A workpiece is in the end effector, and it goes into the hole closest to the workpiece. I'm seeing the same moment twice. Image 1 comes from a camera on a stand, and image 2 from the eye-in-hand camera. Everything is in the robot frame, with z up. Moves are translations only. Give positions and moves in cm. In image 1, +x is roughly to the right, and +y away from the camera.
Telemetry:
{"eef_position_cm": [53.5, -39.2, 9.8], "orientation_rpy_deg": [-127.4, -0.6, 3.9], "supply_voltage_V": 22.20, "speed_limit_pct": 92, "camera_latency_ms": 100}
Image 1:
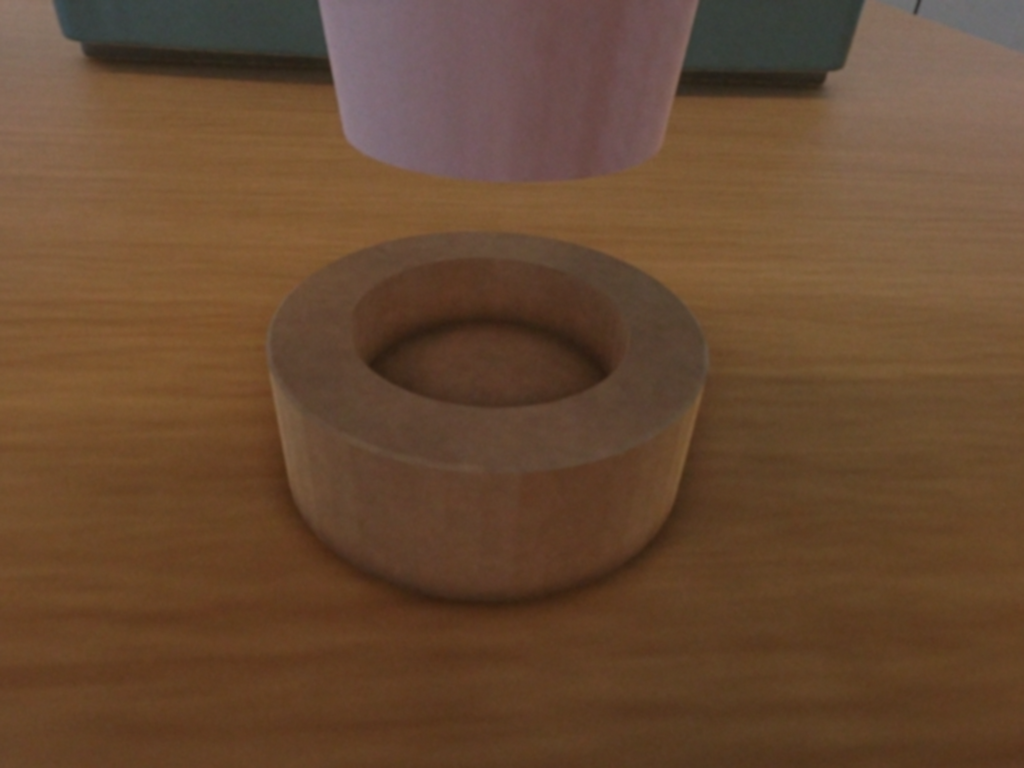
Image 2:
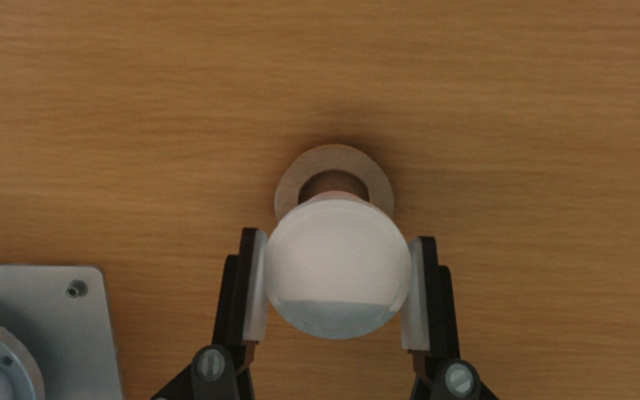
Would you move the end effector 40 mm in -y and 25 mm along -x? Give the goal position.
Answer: [51.0, -43.2, 9.8]
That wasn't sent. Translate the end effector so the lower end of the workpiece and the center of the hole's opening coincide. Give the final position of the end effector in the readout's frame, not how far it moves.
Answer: [53.4, -38.8, 6.4]
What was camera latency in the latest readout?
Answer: 100 ms
